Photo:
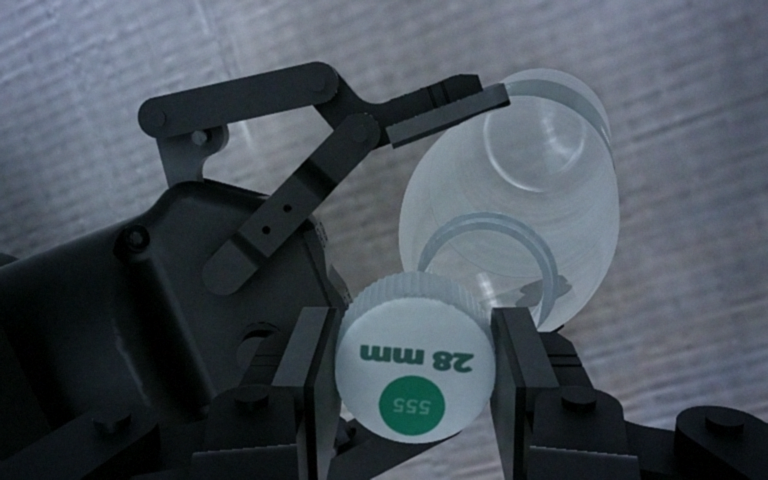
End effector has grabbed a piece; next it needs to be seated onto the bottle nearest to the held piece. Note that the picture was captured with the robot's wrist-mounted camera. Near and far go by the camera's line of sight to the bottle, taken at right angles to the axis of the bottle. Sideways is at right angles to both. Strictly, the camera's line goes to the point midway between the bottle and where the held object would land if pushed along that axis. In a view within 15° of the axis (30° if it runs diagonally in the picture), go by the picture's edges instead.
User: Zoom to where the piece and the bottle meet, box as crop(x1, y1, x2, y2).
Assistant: crop(270, 60, 690, 480)
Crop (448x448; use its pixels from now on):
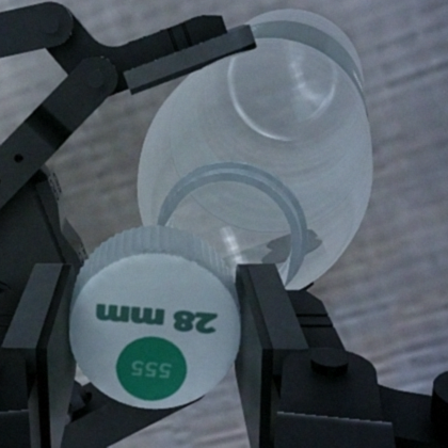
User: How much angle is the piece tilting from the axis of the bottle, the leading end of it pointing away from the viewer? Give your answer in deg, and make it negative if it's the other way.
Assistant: 5
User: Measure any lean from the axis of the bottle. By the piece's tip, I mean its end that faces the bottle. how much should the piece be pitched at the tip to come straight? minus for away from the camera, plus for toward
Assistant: +5°
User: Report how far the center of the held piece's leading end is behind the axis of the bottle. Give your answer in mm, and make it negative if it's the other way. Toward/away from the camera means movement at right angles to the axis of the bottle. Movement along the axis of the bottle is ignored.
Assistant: 8.7
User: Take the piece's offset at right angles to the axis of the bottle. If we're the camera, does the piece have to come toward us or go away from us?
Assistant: toward us
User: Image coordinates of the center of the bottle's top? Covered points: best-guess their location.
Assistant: (220, 261)
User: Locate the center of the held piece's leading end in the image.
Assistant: (154, 302)
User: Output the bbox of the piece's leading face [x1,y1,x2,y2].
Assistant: [73, 224, 237, 377]
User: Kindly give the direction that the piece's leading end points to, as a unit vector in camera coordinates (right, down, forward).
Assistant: [0.03, -0.26, 0.96]
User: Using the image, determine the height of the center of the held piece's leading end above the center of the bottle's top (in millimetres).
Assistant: 11.3
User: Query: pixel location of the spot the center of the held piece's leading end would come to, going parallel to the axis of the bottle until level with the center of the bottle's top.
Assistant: (166, 280)
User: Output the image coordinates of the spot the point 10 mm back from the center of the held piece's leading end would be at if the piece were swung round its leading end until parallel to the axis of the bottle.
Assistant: (143, 324)
